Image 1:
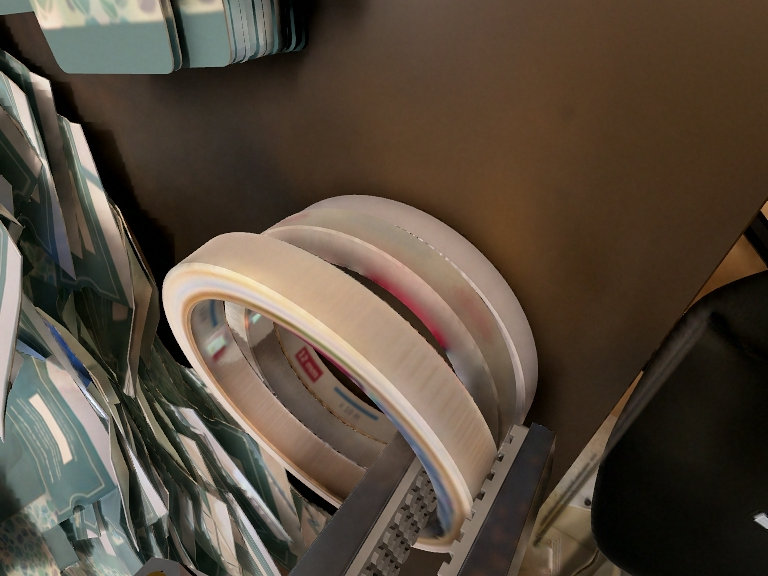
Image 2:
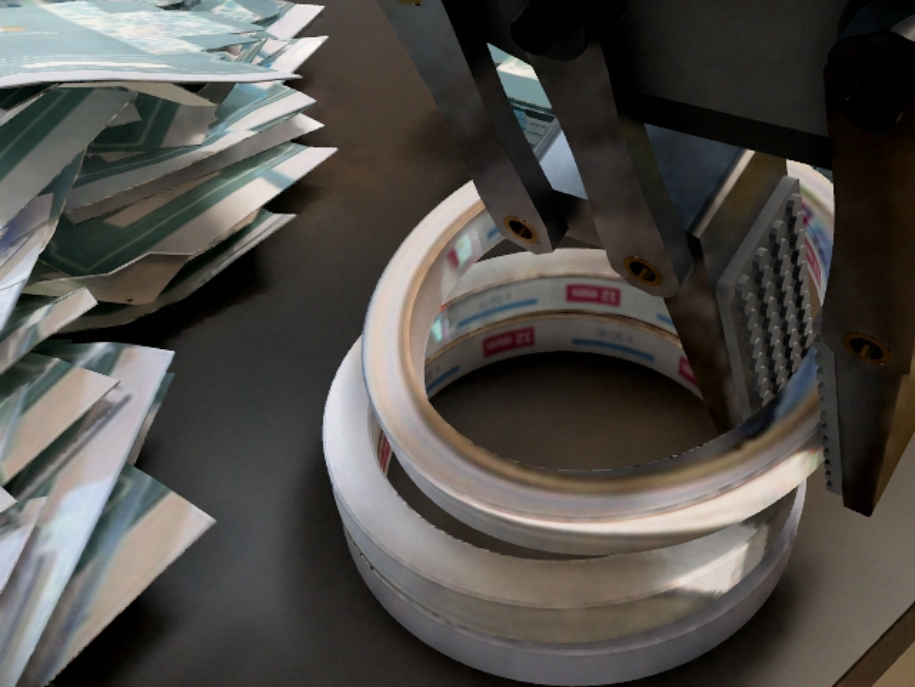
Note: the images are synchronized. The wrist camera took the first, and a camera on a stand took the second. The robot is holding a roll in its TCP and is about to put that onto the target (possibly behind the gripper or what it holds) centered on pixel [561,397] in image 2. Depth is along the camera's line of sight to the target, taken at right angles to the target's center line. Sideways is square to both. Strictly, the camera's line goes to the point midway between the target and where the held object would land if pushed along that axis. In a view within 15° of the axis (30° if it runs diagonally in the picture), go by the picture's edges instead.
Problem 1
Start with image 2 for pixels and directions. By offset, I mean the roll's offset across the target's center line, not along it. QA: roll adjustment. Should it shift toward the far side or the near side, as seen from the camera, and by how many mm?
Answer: Near side, 5.6 mm
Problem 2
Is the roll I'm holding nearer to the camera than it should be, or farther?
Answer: It's farther than it should be.
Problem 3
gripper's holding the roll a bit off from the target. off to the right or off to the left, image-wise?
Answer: to the right
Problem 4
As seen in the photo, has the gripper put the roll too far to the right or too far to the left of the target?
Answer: It has put it too far to the right.
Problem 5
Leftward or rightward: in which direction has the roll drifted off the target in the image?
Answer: Rightward
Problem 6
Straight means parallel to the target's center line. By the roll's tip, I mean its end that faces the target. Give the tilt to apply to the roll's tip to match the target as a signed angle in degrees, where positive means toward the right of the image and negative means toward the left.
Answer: -9.2°
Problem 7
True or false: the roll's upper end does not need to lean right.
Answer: false
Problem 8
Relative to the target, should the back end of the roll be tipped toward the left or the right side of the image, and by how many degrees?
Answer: Toward the right side, 9.2 degrees
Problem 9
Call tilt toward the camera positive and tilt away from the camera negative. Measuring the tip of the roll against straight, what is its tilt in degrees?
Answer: -6.5°
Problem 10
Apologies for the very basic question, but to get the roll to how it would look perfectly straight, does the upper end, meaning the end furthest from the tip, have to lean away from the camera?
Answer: Yes
